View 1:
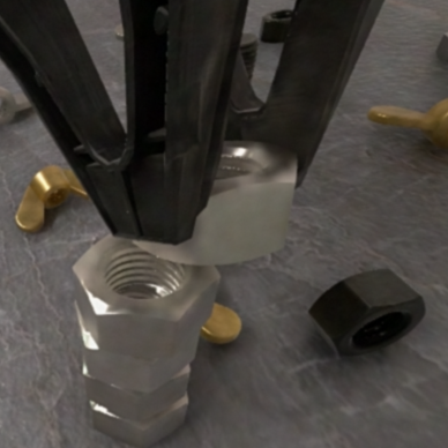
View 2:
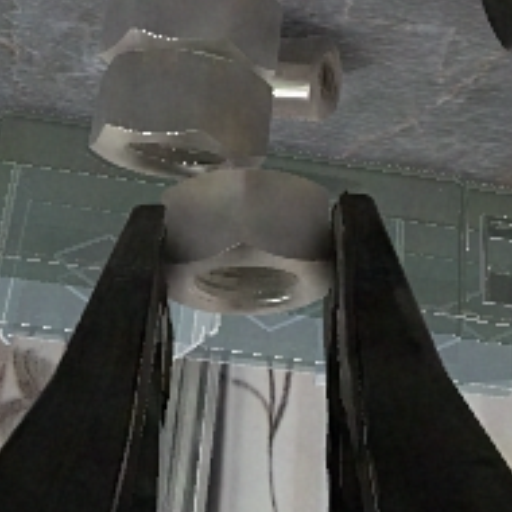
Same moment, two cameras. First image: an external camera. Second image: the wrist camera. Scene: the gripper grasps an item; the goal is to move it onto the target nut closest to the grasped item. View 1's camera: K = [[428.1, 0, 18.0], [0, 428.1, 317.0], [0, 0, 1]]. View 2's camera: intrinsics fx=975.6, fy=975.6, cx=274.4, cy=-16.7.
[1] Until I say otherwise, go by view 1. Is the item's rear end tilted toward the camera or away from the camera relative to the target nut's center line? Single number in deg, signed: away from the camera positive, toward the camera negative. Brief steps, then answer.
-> Leading end at (207, 234)
10 mm back along its center line: (211, 179)
If it were straight, that would be at (216, 185)
The difference has a component of 7.2 px away from the camera
At about 3.39 px/mm, that's 7.2 / 3.39 = 2.1 mm
Its rear end leans asin(2.1 / 10) = 12° that way, so its leading end points toward the camera
Answer: 12
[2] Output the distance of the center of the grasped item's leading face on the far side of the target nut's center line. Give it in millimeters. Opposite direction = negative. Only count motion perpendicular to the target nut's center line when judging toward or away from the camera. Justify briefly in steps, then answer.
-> View 1: leading end at (207, 234), target nut at (143, 265)
View 2: leading end at (246, 201), target nut at (175, 161)
Let g be the gap along the axis, d the offset away from view 1's camera, and s the offset to the right in view 1
s ≈ 10.4 mm
In view 1 it looks 5.6 mm out along the axis: 0.74 g + 0.67 d - 0.06 s = 5.6
In view 2 it looks 4.4 mm out along the axis: 0.97 g - 0.18 d + 0.17 s = 4.4
Solving: g = 3.7 mm, d = 5.2 mm
Answer: 5.2
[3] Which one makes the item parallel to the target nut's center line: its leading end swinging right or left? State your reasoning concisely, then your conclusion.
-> Leading end at (207, 234)
10 mm back along its center line: (211, 179)
If it were straight, that would be at (216, 185)
The difference has a component of 5.4 px left
At about 6.63 px/mm, that's 5.4 / 6.63 = 0.8 mm
Its rear end leans asin(0.8 / 10) = 5° that way, so its leading end points right
Answer: Left
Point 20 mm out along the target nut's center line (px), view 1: (148, 166)
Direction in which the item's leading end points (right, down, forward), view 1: [0.18, 0.81, 0.56]
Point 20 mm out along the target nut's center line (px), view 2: (153, 305)
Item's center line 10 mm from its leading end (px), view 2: (246, 268)
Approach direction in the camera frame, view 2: [0.10, -0.90, 0.43]
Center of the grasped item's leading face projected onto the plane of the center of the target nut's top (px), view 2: (249, 177)
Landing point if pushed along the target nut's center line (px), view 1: (204, 250)
